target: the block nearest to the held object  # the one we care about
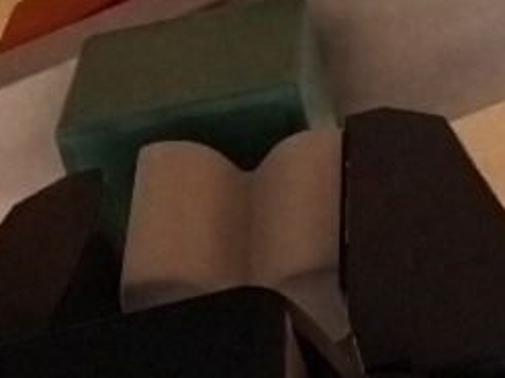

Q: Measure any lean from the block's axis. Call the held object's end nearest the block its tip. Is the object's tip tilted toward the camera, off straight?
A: Yes.
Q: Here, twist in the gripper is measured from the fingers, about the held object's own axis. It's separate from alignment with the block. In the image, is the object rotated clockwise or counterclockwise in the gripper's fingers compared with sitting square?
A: clockwise
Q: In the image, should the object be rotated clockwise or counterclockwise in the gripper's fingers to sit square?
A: counterclockwise
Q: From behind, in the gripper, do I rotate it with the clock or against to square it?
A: against
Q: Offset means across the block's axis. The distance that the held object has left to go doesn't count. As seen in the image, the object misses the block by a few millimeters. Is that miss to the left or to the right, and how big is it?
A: To the right, 6.3 mm
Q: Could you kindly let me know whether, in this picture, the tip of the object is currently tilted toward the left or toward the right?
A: The tip is tilted toward the left.
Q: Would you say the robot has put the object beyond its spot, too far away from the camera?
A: No
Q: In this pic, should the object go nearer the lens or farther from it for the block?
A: Farther
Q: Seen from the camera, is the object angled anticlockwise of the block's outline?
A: No
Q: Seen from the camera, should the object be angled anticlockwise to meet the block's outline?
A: Yes
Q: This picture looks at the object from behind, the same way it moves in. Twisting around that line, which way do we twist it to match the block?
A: Counterclockwise.
